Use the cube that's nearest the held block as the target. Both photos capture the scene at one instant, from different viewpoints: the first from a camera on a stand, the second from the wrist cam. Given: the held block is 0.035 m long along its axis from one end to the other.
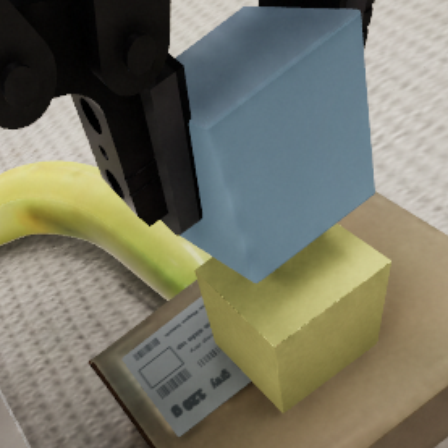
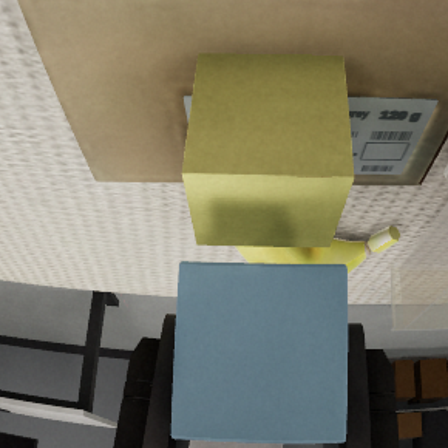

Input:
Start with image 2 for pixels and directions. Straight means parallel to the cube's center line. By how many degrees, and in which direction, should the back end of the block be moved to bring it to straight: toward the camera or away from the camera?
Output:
12°, toward the camera
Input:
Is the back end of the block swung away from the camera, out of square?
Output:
Yes
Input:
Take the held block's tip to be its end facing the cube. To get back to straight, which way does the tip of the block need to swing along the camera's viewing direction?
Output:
Away from the camera
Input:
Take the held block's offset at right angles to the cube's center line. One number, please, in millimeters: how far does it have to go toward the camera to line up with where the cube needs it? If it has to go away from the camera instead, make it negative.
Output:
+5.4 mm
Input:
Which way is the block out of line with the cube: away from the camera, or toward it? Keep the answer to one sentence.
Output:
It is out of line away from the camera.
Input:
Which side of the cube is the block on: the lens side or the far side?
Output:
the far side
